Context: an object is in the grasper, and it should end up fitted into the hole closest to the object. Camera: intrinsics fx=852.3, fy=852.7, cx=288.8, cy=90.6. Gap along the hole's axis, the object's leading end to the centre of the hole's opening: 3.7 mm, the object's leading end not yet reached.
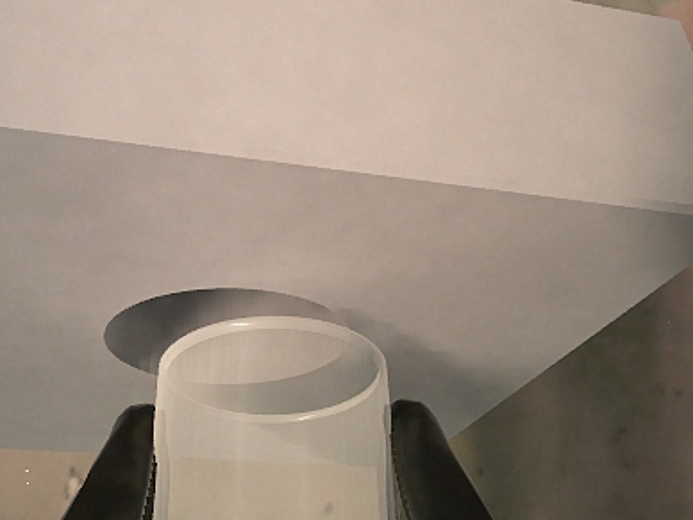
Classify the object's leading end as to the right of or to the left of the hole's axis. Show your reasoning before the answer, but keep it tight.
Leading end at (272, 370), hole at (228, 341)
Gap along the axis ≈ 3.7 mm
Pushed straight in, it lands at (272, 338)
Its miss has a component of 44.2 px to the right
Scale that way ≈ 8.63 px/mm
Offset = 44.2 / 8.63 = 5.1 mm
=> right

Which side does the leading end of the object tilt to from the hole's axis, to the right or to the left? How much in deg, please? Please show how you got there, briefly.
Leading end at (272, 370)
10 mm back along its center line: (273, 461)
If it were straight, that would be at (274, 464)
The difference has a component of 1.2 px to the left
At about 9.48 px/mm, that's 1.2 / 9.48 = 0.1 mm
Its tail end leans asin(0.1 / 10) = 1° that way, so its leading end points to the right
=> 1° right

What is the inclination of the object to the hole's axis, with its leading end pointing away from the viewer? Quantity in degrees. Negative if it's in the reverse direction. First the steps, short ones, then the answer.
Leading end at (272, 370)
10 mm back along its center line: (273, 461)
If it were straight, that would be at (274, 464)
The difference has a component of 2.4 px toward the viewer
At about 2.61 px/mm, that's 2.4 / 2.61 = 0.9 mm
Its tail end leans asin(0.9 / 10) = 5° that way, so its leading end points away from the viewer
=> 5
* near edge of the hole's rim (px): (225, 288)
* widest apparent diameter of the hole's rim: 247 px
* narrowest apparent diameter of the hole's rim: 95 px
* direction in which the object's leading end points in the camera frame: [-0.01, -0.73, 0.69]
